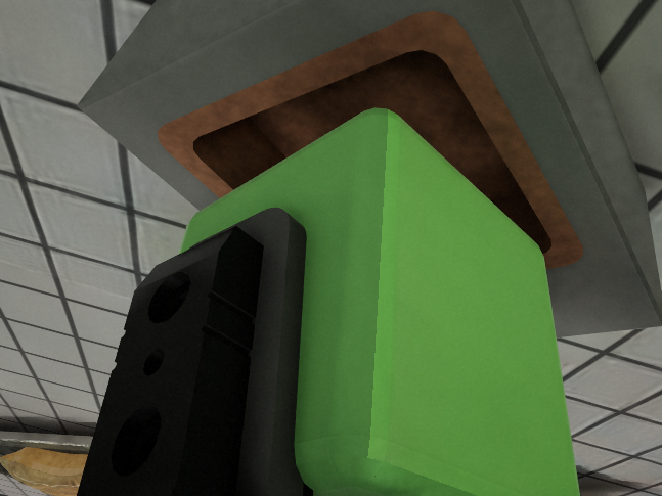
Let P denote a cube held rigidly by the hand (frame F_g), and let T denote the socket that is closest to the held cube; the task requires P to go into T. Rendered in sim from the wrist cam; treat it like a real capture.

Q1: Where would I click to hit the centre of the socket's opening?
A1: (376, 199)
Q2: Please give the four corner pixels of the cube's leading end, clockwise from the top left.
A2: (189, 212), (382, 93), (543, 245), (361, 311)
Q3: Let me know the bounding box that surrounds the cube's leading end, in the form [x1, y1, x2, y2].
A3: [189, 93, 543, 311]
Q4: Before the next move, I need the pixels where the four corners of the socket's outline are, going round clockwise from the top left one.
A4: (183, 143), (433, 41), (558, 252), (343, 291)
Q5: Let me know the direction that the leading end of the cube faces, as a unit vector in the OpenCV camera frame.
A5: [0.04, -0.78, 0.62]
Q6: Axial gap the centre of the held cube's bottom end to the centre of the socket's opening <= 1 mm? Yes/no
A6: no
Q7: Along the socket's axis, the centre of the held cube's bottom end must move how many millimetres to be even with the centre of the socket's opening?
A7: 7.7 mm
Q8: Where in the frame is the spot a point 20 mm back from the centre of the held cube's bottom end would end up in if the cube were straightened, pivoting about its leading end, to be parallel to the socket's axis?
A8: (348, 322)
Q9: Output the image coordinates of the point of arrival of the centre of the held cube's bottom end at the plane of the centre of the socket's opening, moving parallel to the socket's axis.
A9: (376, 198)
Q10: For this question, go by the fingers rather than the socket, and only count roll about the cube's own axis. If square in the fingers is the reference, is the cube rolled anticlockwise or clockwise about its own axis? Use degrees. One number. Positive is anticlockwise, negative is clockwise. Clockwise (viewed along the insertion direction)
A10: 7.9
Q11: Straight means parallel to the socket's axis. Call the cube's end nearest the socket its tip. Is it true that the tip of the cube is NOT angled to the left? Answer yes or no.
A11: no
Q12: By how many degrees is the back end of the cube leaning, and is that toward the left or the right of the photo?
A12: 6.9°, toward the right.
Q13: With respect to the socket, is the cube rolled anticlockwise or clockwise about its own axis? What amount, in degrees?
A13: 8.6° anticlockwise
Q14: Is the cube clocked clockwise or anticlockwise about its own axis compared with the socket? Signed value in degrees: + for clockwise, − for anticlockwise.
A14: -8.6
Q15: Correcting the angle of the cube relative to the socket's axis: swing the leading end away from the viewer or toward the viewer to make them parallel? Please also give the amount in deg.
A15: 0.3° away
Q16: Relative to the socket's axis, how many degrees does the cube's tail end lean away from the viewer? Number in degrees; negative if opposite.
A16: 0.3
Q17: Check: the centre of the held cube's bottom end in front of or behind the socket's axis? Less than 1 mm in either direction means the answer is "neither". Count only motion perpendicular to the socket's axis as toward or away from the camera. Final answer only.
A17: neither
